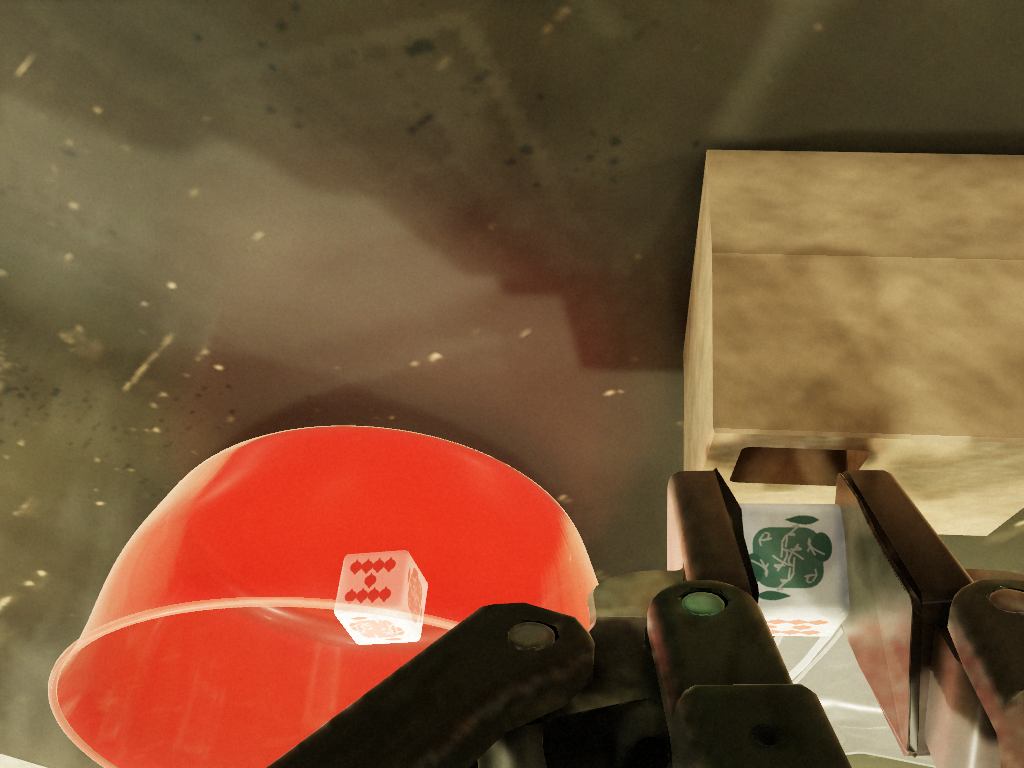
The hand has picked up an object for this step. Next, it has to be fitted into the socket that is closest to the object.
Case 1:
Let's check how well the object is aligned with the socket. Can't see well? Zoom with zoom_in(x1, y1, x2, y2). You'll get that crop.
zoom_in(620, 430, 910, 720)
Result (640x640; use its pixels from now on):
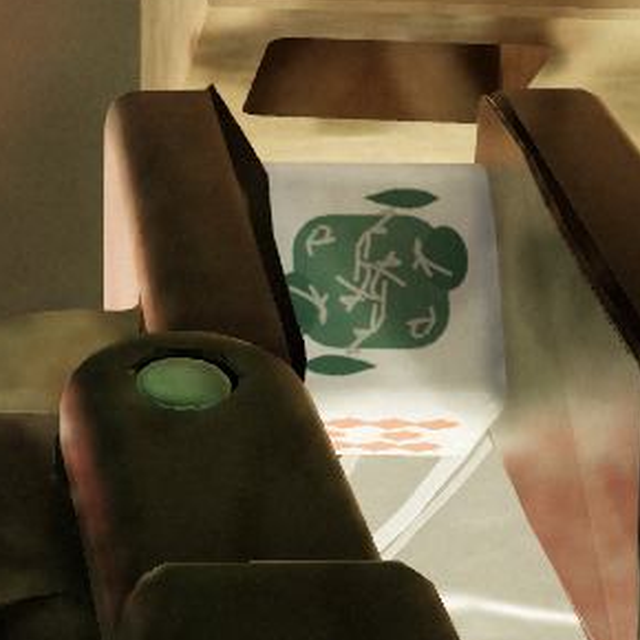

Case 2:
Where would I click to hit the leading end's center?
(349, 191)

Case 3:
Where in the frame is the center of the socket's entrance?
(390, 82)

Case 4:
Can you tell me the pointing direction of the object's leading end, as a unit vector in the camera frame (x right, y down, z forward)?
[0.03, -0.93, 0.37]

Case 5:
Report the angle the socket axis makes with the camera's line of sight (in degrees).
73.0°

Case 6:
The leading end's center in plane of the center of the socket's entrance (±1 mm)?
no

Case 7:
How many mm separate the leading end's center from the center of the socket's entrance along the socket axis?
7 mm

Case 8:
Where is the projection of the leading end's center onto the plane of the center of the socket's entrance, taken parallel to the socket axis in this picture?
(347, 94)

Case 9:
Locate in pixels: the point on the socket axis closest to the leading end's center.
(393, 181)

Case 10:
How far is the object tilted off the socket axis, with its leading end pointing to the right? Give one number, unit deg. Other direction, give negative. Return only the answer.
-1.4

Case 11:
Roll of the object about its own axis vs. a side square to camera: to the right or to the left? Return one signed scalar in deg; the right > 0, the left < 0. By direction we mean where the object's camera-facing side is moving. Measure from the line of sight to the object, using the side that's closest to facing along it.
6.9

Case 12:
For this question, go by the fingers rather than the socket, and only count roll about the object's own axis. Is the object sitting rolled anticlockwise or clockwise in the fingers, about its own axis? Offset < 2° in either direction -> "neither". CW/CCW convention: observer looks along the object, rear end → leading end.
anticlockwise

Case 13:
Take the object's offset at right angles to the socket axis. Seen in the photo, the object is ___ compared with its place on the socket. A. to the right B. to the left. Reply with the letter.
B

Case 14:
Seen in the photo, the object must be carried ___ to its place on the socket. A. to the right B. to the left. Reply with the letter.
A

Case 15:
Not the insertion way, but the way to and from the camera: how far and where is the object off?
3 mm too far from the camera

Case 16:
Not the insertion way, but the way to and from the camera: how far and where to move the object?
3 mm closer to the camera

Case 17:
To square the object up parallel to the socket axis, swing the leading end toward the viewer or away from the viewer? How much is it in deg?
toward, 0.7°

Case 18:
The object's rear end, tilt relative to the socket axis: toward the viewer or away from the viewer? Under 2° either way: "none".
none
